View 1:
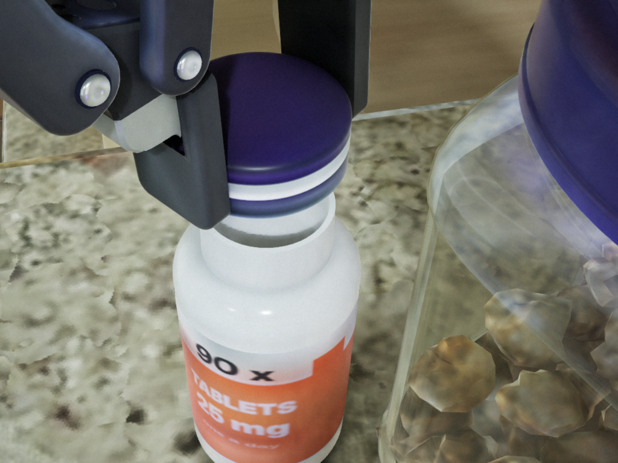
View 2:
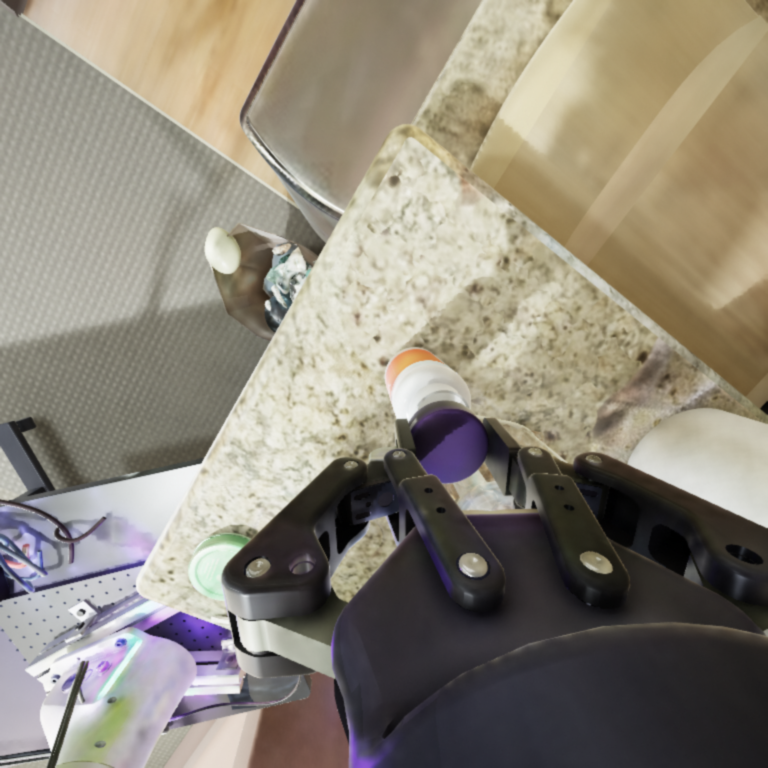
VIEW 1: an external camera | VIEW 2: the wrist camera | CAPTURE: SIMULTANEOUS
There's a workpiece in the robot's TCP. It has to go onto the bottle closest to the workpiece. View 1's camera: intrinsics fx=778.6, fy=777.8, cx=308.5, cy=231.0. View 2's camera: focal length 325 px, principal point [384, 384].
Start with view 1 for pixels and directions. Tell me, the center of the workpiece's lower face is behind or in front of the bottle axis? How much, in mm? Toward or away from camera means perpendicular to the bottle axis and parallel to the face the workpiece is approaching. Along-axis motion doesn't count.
In front, 4.7 mm

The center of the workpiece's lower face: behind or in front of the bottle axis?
In front

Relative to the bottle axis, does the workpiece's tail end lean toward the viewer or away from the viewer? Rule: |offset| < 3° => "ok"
ok
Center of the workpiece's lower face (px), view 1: [259, 155]
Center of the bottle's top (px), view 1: [266, 201]
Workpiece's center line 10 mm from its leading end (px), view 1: [258, 121]
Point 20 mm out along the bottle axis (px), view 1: [266, 138]
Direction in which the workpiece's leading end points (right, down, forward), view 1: [-0.02, 0.67, 0.74]
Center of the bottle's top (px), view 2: [441, 418]
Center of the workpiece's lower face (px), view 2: [442, 435]
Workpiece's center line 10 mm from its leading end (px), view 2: [446, 444]
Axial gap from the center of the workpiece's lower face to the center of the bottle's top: 19.0 mm
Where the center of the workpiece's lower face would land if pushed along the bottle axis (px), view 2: [434, 422]
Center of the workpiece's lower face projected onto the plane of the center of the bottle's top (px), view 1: [260, 215]
